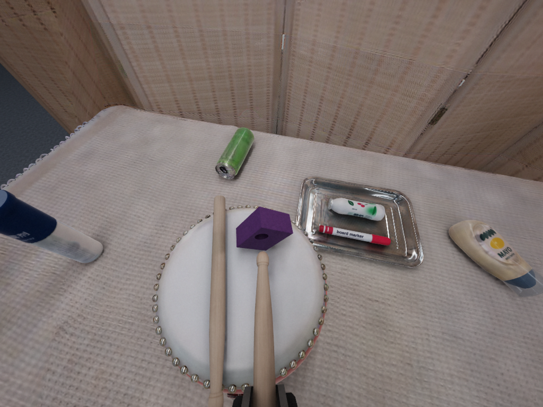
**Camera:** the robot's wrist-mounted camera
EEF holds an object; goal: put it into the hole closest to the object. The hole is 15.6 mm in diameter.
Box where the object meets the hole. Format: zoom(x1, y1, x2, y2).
zoom(210, 190, 310, 290)
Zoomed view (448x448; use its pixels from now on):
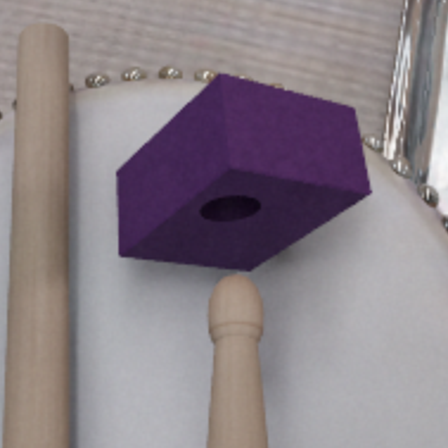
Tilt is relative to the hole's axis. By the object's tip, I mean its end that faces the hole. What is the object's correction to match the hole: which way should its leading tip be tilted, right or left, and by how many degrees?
Left, 5 degrees
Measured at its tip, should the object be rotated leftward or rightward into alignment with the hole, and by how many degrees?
Leftward, 5°
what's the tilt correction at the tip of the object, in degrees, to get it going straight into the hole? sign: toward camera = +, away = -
+4°
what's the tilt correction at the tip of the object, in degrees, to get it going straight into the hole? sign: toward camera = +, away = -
+4°
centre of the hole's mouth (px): (230, 208)
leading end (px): (235, 276)
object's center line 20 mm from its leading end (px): (236, 358)
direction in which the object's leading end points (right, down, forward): [-0.04, -0.79, 0.61]
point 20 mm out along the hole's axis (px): (238, 285)
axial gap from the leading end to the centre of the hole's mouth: 16.7 mm
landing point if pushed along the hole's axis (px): (228, 213)
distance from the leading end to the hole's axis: 2.5 mm
